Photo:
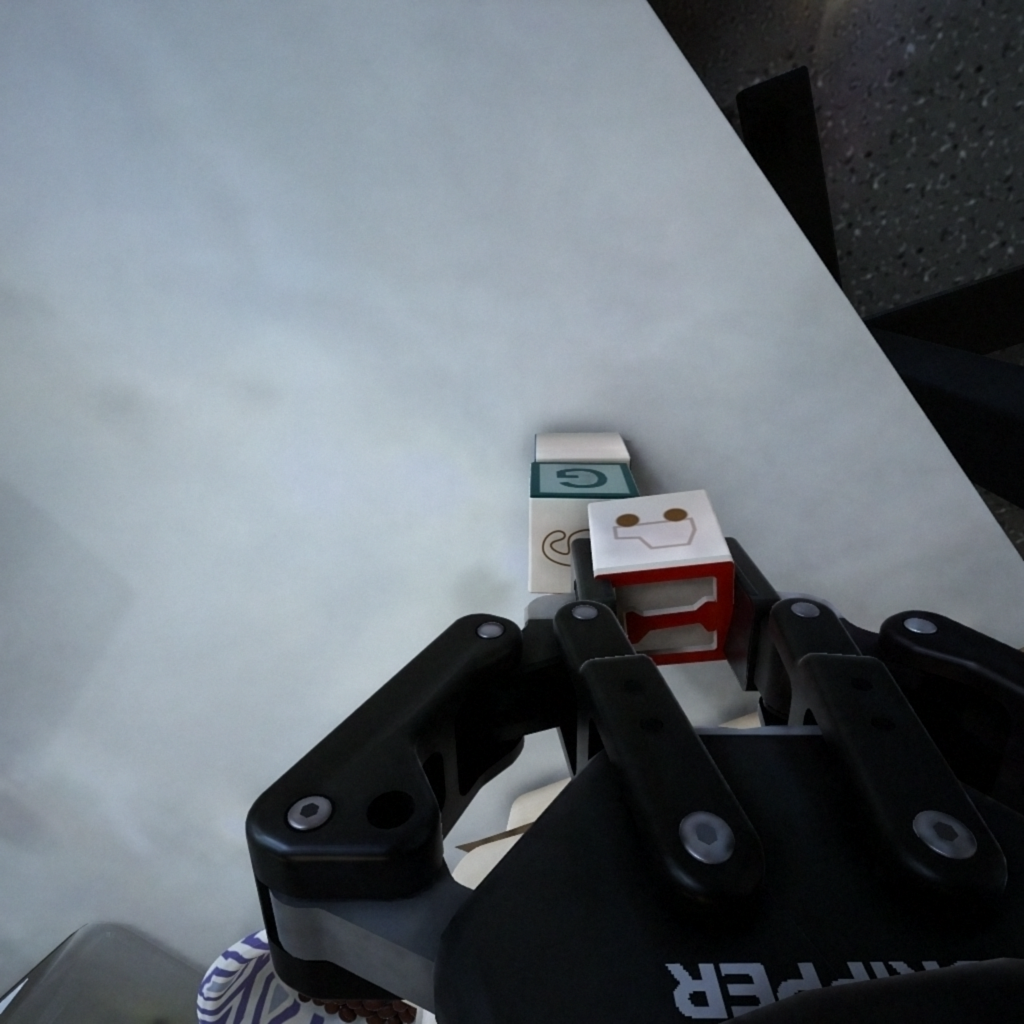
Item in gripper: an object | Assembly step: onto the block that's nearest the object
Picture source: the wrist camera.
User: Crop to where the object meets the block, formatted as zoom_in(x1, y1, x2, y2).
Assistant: zoom_in(410, 360, 840, 790)
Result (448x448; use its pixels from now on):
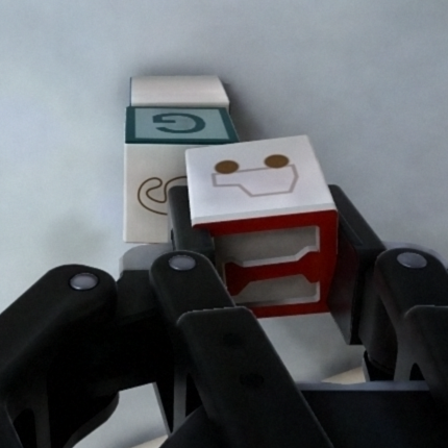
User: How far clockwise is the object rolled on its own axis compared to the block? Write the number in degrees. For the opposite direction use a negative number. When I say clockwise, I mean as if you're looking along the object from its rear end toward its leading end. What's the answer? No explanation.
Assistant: -9
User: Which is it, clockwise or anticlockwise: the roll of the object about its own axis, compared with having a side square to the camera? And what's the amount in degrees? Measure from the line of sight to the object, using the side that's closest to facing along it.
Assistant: clockwise, 6°
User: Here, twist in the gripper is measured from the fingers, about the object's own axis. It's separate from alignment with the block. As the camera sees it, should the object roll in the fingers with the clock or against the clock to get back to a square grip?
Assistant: with the clock
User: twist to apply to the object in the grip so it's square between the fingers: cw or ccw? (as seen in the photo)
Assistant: cw
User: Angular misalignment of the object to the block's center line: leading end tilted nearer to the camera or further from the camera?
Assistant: nearer
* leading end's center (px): (249, 189)
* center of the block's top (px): (180, 195)
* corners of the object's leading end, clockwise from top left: (184, 147), (308, 132), (310, 228), (196, 239)
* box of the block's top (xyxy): [122, 141, 242, 246]
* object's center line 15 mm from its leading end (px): (257, 226)
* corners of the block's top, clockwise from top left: (123, 141), (242, 142), (234, 246), (122, 244)
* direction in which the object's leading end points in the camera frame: [0.05, -0.55, 0.83]
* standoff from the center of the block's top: 4 mm
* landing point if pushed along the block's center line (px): (247, 183)
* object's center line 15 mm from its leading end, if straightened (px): (259, 216)
